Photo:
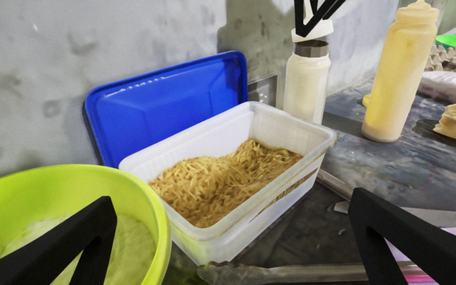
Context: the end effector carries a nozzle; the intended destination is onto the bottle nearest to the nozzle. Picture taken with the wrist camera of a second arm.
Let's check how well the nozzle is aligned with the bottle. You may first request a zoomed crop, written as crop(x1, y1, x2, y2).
crop(270, 0, 370, 100)
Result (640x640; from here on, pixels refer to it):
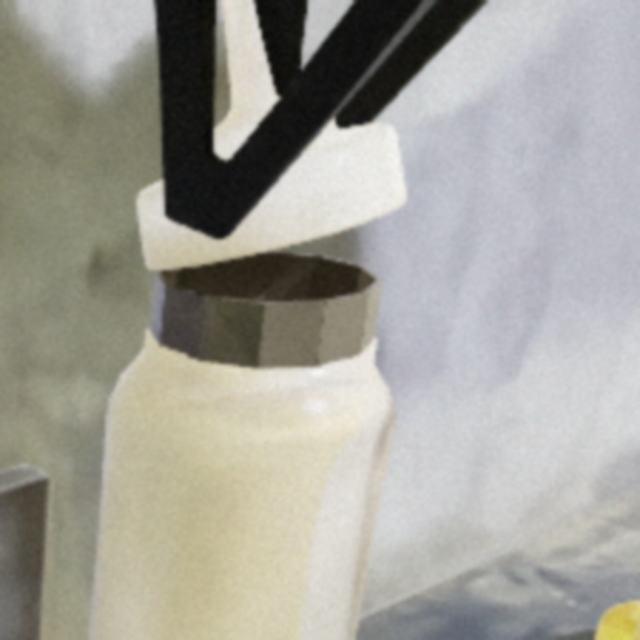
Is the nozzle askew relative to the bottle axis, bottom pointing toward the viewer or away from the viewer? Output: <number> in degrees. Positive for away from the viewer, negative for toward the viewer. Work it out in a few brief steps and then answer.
If it were straight, the nozzle would be seen about 78° from end-on
It's seen about 85° from end-on
Its tail end leans 85 - 78 = 7° away from the viewer, so its bottom points toward the viewer
So: -7
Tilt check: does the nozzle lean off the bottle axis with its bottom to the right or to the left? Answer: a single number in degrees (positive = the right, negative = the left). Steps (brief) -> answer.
Bottom at [274, 237]
30 mm back along its center line: [251, 97]
If it were straight, that would be at [292, 92]
The difference has a component of 40.0 px to the left
At about 4.74 px/mm, that's 40.0 / 4.74 = 8.4 mm
Its tail end leans asin(8.4 / 30) = 16° that way, so its bottom points to the right
So: 16
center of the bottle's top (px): [266, 275]
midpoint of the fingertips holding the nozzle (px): [235, 207]
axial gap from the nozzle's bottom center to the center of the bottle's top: 8.3 mm
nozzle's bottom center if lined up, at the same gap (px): [271, 237]
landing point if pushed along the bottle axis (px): [269, 275]
